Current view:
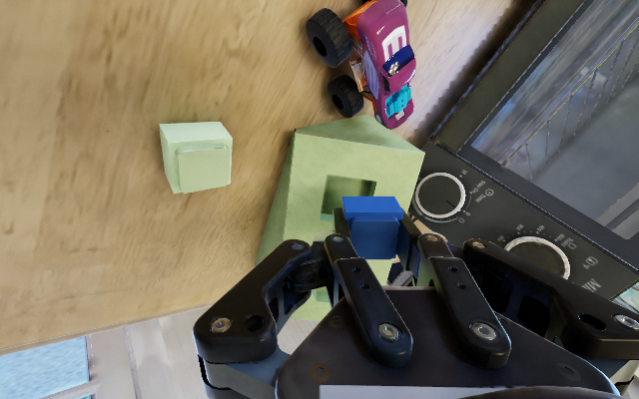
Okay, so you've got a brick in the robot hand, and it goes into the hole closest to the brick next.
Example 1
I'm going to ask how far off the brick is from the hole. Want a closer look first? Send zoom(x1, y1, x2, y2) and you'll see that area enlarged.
zoom(280, 110, 420, 250)
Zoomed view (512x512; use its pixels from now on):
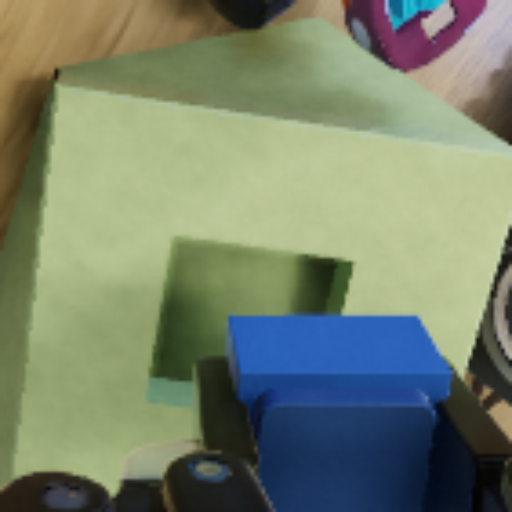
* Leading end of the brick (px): [315, 397]
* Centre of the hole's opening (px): [246, 333]
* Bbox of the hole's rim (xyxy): [144, 235, 355, 424]
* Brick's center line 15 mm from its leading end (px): [330, 445]
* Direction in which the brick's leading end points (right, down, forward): [-0.01, -0.46, 0.89]
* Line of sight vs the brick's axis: 32.8°
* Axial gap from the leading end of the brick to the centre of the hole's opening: 2.57 cm
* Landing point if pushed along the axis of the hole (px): [292, 340]
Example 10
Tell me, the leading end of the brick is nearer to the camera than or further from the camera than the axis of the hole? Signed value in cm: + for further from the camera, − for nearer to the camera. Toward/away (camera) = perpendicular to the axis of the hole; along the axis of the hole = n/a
0.45
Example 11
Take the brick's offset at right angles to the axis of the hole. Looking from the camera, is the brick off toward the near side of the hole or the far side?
Far side
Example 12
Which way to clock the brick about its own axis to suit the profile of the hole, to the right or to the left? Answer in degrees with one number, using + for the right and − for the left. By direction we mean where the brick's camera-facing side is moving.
8.2
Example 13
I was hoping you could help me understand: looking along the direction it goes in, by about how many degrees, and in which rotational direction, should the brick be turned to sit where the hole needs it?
8.2° clockwise
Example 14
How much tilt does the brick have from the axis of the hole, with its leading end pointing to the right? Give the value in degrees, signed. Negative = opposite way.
1.8
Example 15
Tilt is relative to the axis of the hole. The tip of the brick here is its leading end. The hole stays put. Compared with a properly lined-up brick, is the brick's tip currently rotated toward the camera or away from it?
The tip is rotated 4.7° toward the camera.
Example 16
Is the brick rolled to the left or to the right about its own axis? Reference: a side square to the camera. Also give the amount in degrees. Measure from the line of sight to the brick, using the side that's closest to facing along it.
20.0° right
